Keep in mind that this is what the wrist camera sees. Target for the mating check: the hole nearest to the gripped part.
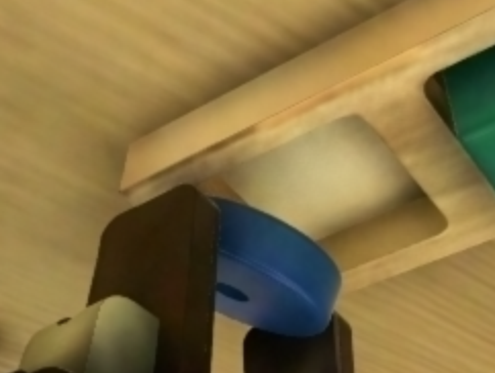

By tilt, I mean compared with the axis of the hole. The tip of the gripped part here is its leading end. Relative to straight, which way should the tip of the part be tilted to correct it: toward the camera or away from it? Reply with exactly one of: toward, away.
away
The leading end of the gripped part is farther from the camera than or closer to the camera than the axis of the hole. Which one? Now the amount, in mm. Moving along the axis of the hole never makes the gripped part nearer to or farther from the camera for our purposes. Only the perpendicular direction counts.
closer, 0.8 mm
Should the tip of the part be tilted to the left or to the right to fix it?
The tip should be tilted to the left.
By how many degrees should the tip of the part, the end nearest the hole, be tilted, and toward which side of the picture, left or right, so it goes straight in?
21° to the left
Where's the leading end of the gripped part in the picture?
x=251, y=243
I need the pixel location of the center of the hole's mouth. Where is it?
x=322, y=210
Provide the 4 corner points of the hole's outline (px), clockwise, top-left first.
x=184, y=190, x=357, y=109, x=455, y=229, x=294, y=291
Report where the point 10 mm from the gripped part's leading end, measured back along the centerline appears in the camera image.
x=230, y=290
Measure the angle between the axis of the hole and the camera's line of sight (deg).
50°
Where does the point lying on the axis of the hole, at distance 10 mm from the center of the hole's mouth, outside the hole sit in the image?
x=324, y=250
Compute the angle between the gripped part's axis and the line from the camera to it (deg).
71°
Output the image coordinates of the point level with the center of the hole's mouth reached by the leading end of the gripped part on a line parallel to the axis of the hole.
x=252, y=207
